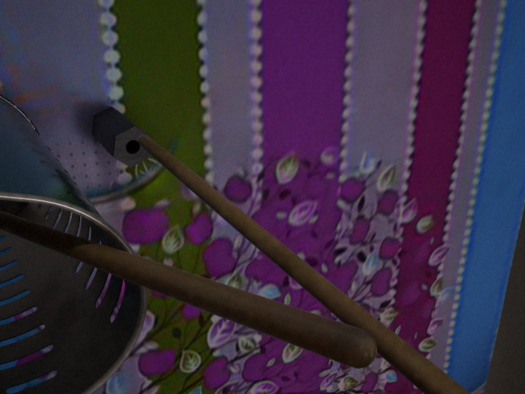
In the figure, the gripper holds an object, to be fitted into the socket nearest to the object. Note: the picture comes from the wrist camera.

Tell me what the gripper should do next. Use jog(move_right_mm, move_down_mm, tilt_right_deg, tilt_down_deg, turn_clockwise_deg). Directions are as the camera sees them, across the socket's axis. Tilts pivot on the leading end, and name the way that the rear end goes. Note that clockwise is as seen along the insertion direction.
jog(0.3, 8.5, -6, -6, 0)
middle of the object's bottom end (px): (141, 138)
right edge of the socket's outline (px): (140, 145)
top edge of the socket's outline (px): (132, 140)
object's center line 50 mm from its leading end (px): (199, 186)
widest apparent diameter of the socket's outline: 15 px
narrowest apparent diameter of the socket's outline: 13 px
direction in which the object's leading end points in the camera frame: [-0.58, -0.43, 0.70]
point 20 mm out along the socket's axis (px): (147, 160)
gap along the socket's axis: 15.0 mm
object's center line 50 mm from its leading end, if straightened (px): (185, 176)
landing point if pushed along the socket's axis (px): (130, 129)
